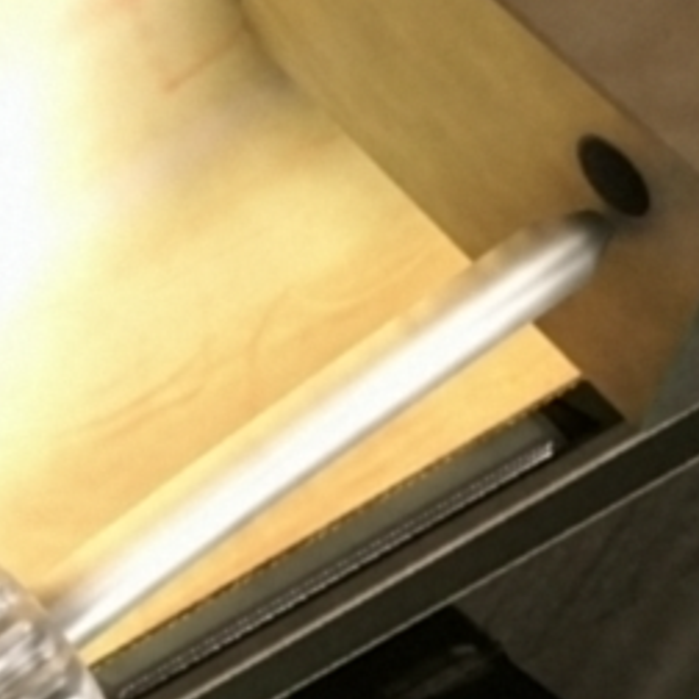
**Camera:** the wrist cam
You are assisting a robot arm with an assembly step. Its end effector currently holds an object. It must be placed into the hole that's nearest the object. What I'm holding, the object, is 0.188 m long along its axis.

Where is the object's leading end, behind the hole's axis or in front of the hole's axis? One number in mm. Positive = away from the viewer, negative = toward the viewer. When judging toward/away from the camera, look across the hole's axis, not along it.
6
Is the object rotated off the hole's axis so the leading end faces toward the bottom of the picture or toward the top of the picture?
Up
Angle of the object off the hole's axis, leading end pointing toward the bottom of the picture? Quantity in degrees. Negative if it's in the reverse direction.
-6
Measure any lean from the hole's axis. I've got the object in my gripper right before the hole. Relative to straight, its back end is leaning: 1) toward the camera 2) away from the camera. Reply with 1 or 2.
1
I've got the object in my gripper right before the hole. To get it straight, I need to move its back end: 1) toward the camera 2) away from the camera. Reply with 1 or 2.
2
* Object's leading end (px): (598, 224)
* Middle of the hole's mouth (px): (614, 178)
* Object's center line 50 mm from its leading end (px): (100, 572)
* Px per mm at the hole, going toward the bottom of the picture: 13.1
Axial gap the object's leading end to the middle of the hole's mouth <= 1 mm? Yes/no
Yes
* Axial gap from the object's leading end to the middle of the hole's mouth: 0 mm
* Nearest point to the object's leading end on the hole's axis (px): (610, 180)
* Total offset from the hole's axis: 7 mm
